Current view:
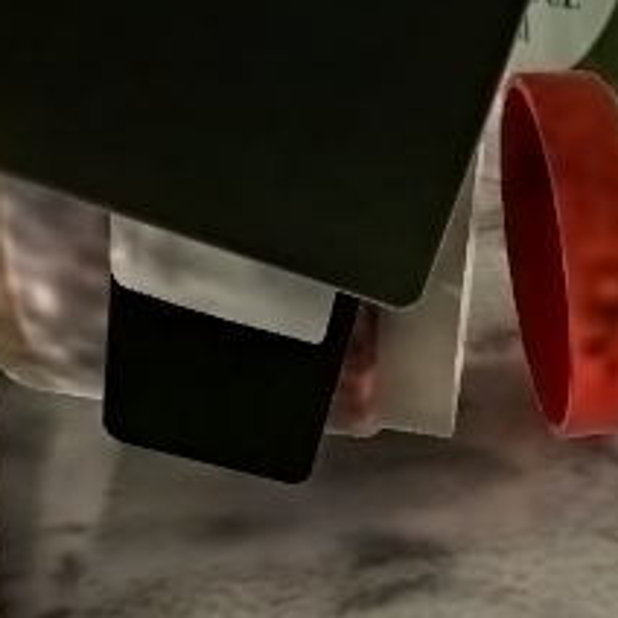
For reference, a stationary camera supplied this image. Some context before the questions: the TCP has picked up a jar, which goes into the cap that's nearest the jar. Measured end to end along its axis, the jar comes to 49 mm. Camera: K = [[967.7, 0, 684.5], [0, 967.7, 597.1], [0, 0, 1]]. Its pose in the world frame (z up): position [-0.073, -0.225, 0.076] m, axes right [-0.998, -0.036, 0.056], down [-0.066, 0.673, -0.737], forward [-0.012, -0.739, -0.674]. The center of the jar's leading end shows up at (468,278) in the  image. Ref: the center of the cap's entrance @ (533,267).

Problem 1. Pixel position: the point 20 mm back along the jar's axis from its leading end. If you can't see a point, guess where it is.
(301,248)
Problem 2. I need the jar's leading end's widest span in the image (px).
337
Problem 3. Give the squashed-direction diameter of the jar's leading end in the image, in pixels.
7
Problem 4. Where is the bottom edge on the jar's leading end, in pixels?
(452,437)
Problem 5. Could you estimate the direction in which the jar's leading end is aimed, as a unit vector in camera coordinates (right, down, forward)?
[0.97, 0.11, 0.23]
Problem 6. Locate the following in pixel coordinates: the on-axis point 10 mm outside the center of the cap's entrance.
(454,274)
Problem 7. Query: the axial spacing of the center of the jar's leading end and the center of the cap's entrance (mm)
8
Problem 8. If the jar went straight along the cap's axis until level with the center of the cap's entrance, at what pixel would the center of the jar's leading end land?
(533,272)
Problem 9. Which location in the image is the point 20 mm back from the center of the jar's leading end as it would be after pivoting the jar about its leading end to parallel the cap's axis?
(302,293)
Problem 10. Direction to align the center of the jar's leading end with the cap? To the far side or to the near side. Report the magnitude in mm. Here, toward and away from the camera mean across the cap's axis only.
Hard to tell from this view: probably between 8 mm to the near side and 2 mm to the far side. A closer look or another angle would help.
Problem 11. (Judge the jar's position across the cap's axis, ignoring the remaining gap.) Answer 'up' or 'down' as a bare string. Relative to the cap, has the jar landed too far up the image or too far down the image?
down
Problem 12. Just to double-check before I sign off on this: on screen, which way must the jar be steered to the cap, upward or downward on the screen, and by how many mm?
Upward, 1 mm
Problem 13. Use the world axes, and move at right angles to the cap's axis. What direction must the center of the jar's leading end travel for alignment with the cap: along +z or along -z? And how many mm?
1 mm +z
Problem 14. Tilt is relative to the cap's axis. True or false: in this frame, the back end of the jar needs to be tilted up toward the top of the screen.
False
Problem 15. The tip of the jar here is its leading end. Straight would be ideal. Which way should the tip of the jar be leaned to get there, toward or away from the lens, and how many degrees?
Away from the lens, 7°
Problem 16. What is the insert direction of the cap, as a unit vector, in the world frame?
[-0.94, -0.35, 0.01]
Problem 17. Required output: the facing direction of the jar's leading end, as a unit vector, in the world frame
[-0.98, -0.13, -0.18]
